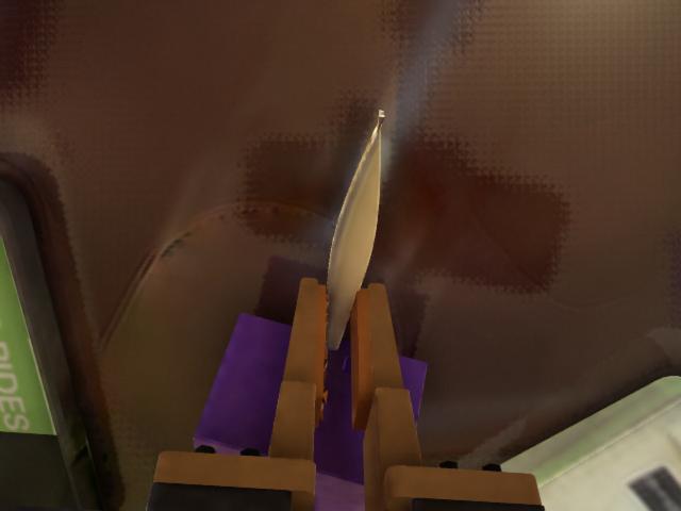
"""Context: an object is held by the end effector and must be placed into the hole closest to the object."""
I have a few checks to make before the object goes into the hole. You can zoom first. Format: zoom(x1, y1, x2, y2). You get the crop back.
zoom(240, 250, 410, 420)
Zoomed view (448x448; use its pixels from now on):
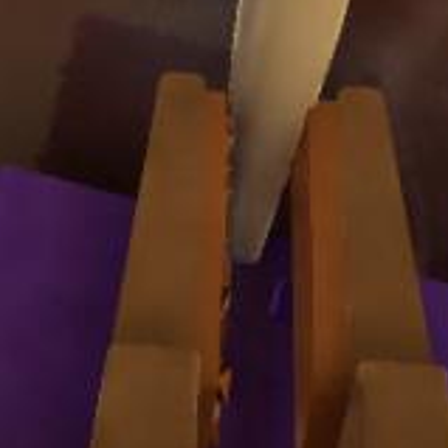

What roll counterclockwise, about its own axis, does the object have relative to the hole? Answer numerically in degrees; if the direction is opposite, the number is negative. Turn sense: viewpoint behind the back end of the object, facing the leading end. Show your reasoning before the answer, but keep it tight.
Across its leading end, its midline runs from [212, 253] to [259, 259]
Matched to the hole, that would run from [213, 250] to [258, 262]
So it's rolled about 9° counterclockwise
Final answer: 9

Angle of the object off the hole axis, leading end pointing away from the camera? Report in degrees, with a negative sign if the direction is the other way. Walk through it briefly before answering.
If it were straight, the object would be seen about 29° from end-on
It's seen about 47° from end-on
Its back end leans 47 - 29 = 18° farther from the camera, so its leading end points closer to the camera
Final answer: -18

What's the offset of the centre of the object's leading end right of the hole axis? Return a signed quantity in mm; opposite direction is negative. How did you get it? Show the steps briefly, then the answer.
Leading end at [235, 256], hole at [318, 310]
Gap along the axis ≈ 3.1 mm
Pushed straight in, it lands at [232, 270]
Its miss has a component of 94.2 px left
Scale that way ≈ 9.76 px/mm
Offset = 94.2 / 9.76 = 9.7 mm
Final answer: -9.7

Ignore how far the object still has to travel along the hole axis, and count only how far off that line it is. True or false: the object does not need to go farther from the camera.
True

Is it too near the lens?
No

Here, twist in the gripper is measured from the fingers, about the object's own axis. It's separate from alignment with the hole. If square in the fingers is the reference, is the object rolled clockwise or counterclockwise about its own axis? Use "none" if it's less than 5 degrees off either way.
none

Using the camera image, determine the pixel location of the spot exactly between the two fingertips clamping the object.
[264, 135]

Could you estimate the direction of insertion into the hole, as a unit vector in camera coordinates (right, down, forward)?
[-0.13, 0.58, 0.81]

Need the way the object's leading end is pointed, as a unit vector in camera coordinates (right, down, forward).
[-0.17, 0.80, 0.58]
